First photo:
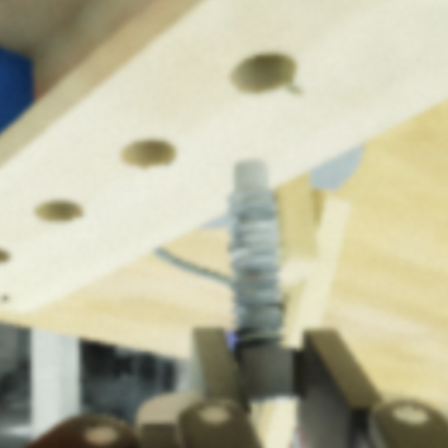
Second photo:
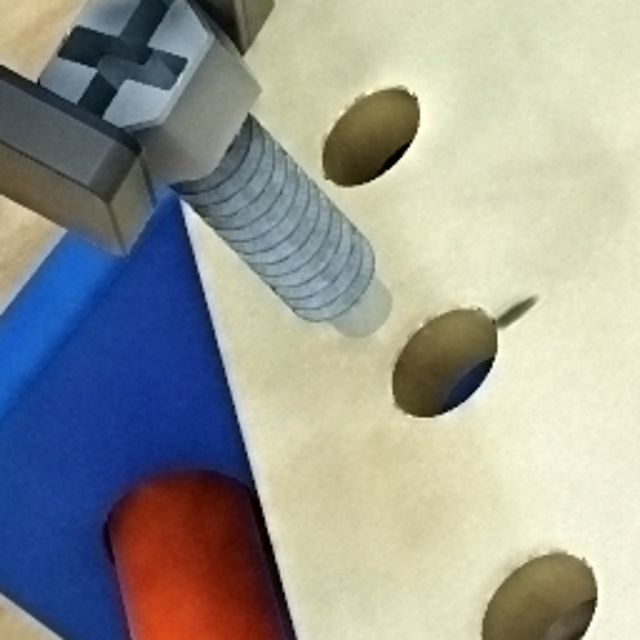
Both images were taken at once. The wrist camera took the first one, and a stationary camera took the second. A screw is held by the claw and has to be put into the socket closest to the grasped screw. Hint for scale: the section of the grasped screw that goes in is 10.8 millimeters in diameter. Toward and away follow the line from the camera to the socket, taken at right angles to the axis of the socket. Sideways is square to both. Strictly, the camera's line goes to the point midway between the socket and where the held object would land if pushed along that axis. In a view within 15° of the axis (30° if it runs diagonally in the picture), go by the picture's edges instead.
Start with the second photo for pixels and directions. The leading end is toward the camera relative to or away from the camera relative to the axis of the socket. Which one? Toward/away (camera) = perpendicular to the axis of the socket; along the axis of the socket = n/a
toward
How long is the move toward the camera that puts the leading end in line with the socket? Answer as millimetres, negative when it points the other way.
-6
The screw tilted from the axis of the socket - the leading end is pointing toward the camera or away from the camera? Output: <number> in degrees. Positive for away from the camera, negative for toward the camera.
9
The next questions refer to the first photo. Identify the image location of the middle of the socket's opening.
(263, 74)
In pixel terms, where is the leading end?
(250, 164)
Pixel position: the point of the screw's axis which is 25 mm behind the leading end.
(255, 277)
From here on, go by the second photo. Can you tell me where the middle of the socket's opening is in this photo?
(443, 361)
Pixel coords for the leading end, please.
(364, 311)
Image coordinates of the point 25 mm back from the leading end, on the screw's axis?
(253, 194)
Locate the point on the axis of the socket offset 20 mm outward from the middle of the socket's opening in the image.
(342, 267)
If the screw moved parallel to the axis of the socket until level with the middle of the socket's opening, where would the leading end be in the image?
(458, 398)
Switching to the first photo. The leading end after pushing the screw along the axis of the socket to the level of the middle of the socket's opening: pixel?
(243, 89)
